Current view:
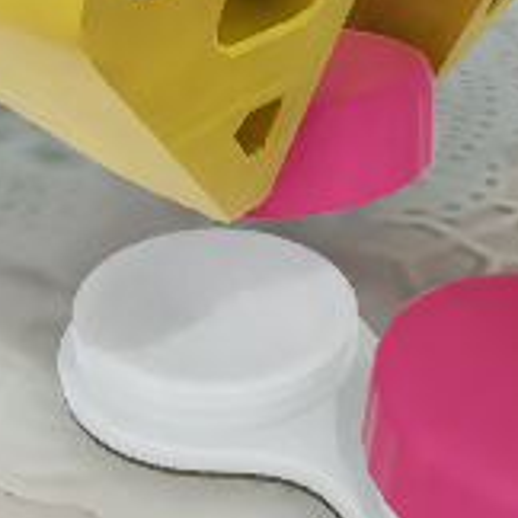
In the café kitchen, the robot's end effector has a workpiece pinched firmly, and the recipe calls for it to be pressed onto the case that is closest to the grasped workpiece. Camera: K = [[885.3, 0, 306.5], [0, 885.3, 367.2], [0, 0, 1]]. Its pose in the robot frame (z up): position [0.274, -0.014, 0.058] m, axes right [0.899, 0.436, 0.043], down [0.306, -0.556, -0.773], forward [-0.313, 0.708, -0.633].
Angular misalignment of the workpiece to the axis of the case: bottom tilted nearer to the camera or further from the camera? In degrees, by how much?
Nearer, 4 degrees
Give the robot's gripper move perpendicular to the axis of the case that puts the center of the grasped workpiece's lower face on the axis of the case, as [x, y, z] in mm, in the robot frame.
[-0.1, -14.1, 0.0]
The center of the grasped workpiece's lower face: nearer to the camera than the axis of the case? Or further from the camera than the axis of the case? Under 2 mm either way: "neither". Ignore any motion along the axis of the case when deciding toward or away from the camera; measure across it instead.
Further
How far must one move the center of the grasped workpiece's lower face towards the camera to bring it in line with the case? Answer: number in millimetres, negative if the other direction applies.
12.4
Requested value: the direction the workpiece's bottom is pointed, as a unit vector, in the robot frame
[0.13, -0.02, -0.99]
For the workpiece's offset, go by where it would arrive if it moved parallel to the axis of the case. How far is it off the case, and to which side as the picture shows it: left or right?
6.8 mm to the right
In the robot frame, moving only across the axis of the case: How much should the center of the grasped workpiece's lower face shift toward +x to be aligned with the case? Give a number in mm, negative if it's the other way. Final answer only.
-0.1
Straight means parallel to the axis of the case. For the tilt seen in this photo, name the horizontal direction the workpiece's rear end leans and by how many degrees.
Left, 6°
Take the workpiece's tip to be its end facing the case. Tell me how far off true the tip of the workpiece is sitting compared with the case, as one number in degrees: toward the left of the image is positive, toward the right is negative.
-6°
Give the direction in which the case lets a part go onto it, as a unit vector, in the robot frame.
[0.00, 0.00, -1.00]
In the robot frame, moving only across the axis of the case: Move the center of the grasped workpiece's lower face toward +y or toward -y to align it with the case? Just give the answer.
-y
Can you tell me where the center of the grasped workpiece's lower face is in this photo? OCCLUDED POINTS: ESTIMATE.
(288, 154)
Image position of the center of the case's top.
(216, 298)
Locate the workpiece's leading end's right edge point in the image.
(434, 142)
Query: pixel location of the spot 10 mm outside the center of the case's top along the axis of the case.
(213, 202)
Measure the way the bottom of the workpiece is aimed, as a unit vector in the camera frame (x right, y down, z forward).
[0.07, 0.81, 0.58]
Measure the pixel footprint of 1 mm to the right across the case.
10.8
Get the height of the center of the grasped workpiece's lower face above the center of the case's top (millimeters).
8.6 mm
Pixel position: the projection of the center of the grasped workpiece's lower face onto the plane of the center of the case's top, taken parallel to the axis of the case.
(286, 230)
